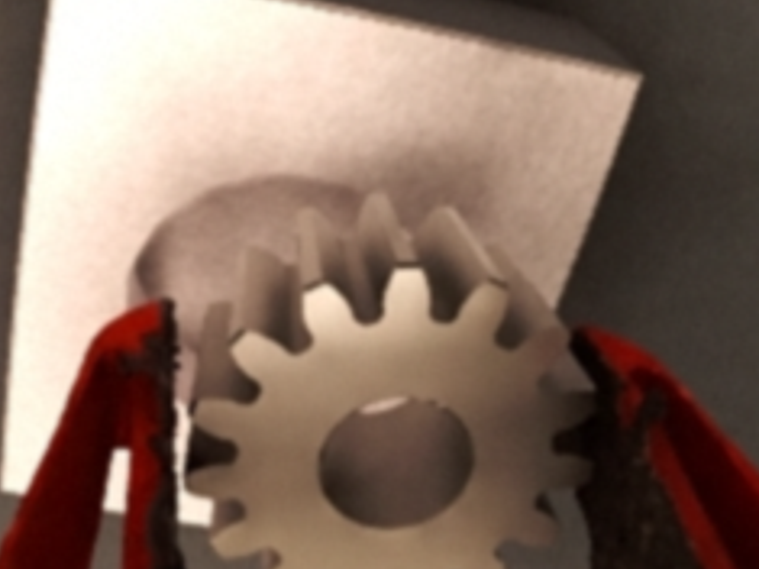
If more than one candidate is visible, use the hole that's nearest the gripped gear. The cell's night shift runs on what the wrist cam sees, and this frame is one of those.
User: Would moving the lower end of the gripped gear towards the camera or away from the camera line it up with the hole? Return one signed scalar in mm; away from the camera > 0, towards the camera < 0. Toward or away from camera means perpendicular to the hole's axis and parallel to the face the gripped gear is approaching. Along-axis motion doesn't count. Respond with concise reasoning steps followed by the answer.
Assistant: Leading end at (370, 357), hole at (278, 313)
Gap along the axis ≈ 21.3 mm
Pushed straight in, it lands at (353, 270)
Its miss has a component of 32.8 px towards the camera
Scale that way ≈ 5.82 px/mm
Offset = 32.8 / 5.82 = 5.6 mm
Final answer: 5.6

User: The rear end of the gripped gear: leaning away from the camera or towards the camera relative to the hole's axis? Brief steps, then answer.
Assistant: Leading end at (370, 357)
20 mm back along its center line: (390, 438)
If it were straight, that would be at (392, 466)
The difference has a component of 26.4 px towards the camera
At about 6.89 px/mm, that's 26.4 / 6.89 = 3.8 mm
Its rear end leans asin(3.8 / 20) = 11° that way, so its leading end points away from the camera
Final answer: Towards
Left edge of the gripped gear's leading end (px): (201, 379)
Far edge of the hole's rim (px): (296, 430)
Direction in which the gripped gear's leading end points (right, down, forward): [0.02, -0.20, 0.98]
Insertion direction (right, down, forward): [-0.01, -0.38, 0.92]
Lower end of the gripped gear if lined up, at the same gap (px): (284, 404)
